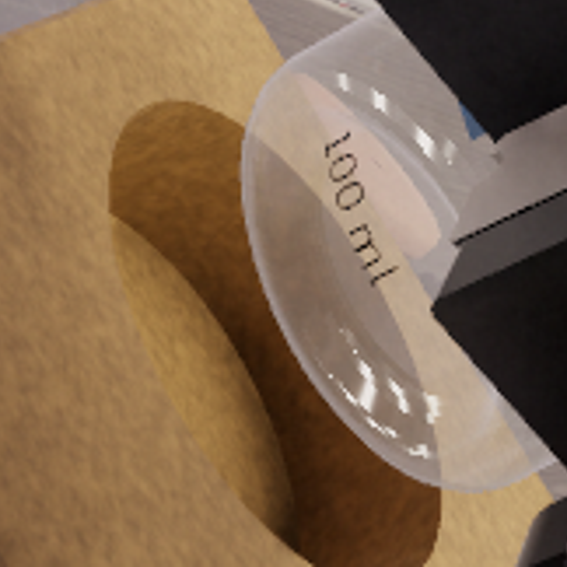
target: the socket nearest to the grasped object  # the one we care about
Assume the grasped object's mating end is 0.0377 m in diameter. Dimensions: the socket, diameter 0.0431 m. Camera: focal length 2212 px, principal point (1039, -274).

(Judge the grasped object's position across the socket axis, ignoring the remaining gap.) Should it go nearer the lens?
No
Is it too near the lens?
Yes
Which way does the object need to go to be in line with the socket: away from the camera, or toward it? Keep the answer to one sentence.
It needs to go away from the camera.
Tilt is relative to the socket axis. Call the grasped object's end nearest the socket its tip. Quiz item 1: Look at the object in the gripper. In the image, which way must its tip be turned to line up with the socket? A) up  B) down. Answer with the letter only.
B
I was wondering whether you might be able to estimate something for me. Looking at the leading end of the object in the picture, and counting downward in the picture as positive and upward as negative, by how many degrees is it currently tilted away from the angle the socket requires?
-2°
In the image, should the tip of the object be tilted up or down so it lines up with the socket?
down
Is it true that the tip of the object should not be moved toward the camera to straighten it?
No
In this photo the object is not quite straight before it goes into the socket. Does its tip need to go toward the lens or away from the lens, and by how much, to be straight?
Toward the lens, 8°
